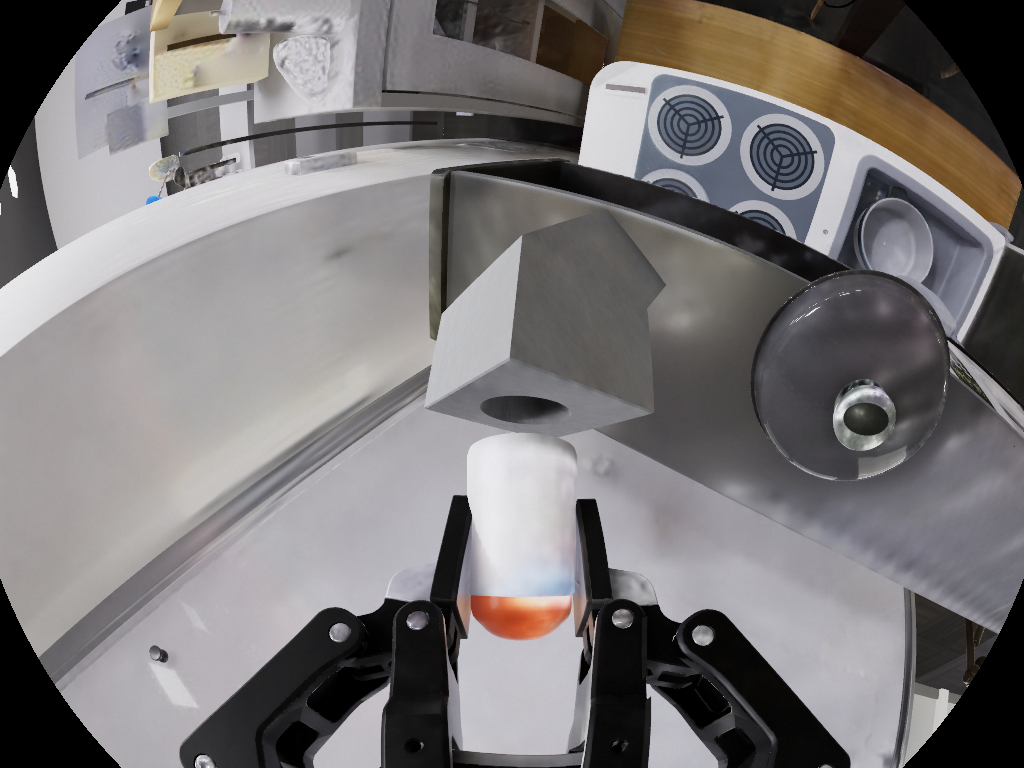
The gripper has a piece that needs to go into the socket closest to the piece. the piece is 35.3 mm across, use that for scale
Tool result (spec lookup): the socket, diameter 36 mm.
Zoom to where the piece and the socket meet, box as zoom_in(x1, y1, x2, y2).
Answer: zoom_in(300, 228, 840, 768)
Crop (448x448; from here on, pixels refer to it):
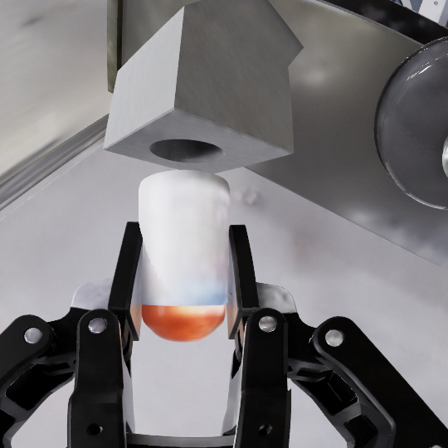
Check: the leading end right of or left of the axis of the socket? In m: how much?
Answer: Right, 0.0001 m
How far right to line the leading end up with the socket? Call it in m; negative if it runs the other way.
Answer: -0.0001
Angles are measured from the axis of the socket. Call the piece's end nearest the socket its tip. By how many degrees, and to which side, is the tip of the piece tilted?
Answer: 4° to the left
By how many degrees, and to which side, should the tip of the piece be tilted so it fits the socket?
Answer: 4° to the right
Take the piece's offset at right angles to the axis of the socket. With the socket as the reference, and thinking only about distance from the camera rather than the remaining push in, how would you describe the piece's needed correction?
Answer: Further from the camera
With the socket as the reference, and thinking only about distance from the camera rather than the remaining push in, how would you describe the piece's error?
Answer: Closer to the camera than the target
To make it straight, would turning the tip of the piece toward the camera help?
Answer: Yes
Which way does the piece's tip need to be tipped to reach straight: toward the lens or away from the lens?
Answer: Toward the lens, by 10°.
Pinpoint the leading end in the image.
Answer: [184, 187]
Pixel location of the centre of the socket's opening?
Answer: [186, 152]
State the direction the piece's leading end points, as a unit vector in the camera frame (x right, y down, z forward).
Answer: [0.01, -0.85, 0.53]
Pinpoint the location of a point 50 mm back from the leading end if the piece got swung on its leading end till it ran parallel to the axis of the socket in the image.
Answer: [172, 314]
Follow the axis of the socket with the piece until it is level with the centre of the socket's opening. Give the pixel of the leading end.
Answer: [188, 136]
